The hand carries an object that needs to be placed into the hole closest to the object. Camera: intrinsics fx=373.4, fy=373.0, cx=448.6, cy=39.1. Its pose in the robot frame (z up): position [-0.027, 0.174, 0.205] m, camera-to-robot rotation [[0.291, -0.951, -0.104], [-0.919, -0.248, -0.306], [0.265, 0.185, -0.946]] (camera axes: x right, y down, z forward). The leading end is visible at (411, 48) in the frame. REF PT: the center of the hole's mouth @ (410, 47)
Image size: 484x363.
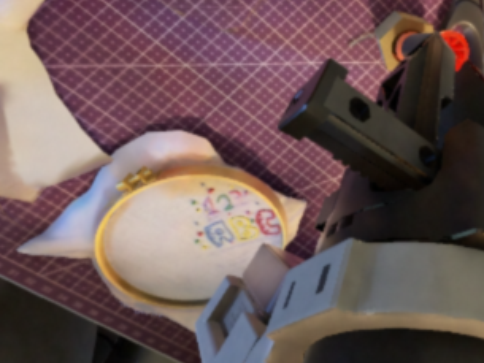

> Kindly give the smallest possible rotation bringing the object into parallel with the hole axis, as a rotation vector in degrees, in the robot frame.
[-6, -12, 0]
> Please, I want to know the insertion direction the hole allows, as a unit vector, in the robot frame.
[0.00, 0.00, -1.00]
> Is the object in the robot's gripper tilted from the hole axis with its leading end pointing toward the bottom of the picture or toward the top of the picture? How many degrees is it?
Hard to tell from this view: probably between 1 deg down and 46 deg down. A closer look or another angle would help.
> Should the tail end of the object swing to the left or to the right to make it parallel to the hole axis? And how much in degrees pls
Unclear from this view: probably between 47 deg left and 2 deg left. A closer look or another angle would help.
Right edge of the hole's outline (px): (428, 46)
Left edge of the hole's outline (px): (391, 48)
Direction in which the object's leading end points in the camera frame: [-0.42, 0.00, 0.91]
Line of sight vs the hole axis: 15 deg
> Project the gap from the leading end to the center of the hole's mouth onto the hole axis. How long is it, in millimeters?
Unclear from this far: roughly 0 to 20 mm. A closer look would settle it.
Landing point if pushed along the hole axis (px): (410, 47)
